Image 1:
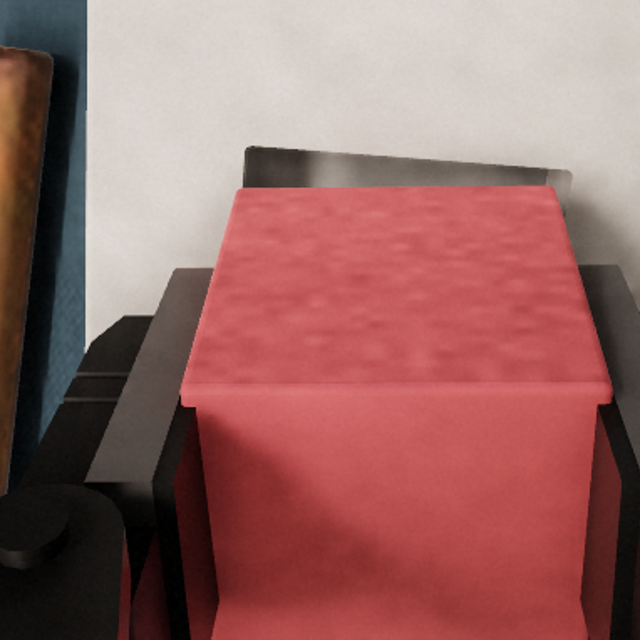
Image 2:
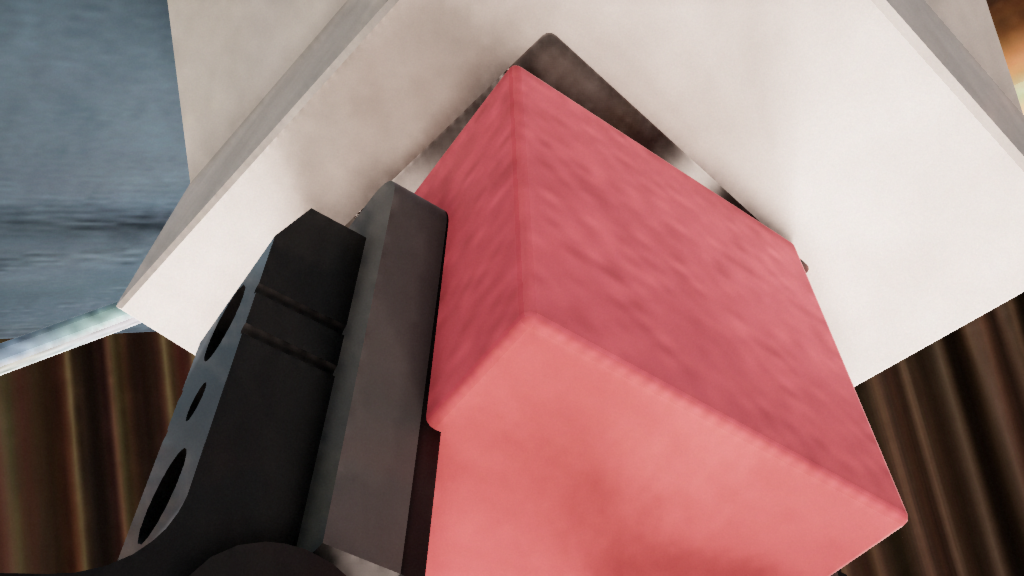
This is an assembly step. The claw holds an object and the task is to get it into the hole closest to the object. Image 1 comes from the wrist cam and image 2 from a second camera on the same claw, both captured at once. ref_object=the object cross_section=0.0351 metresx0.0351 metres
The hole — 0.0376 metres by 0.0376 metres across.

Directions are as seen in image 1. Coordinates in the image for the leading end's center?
(396, 317)

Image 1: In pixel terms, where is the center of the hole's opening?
(393, 304)

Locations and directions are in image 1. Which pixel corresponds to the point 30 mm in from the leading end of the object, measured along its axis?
(397, 505)

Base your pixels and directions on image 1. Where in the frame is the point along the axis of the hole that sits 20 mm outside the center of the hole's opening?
(407, 400)

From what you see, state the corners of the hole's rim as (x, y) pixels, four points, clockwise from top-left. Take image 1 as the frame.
(244, 145), (573, 170), (523, 443), (226, 427)

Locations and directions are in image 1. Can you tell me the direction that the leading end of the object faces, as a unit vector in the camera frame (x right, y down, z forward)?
[0.02, -0.44, 0.90]

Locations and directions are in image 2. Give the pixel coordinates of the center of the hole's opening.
(554, 264)

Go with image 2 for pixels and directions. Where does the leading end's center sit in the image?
(553, 278)

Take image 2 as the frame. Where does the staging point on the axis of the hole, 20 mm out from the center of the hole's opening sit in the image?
(542, 402)

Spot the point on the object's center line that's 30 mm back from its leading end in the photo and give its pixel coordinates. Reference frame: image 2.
(574, 509)

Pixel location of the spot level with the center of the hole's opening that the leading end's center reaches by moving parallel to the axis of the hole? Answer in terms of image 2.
(554, 262)

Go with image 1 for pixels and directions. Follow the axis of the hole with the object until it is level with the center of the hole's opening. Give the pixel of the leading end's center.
(394, 305)

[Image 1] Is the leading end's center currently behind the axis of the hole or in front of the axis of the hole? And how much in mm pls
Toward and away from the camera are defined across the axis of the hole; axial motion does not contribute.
0 mm

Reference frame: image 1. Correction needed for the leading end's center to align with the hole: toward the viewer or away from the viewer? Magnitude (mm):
0 mm

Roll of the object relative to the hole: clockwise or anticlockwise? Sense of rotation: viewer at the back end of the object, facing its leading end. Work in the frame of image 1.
anticlockwise

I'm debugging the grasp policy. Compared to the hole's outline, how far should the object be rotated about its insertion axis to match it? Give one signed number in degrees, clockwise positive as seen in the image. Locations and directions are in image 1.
7°

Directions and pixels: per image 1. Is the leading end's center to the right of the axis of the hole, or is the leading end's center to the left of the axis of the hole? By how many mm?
0 mm

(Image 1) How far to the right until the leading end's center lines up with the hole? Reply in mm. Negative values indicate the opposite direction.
0

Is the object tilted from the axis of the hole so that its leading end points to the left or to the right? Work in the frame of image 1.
right

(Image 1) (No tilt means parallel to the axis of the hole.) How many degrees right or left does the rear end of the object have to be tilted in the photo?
5° right.

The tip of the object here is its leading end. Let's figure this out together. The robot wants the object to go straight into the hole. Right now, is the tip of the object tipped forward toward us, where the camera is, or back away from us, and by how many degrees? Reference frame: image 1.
Forward toward us, 5 degrees.
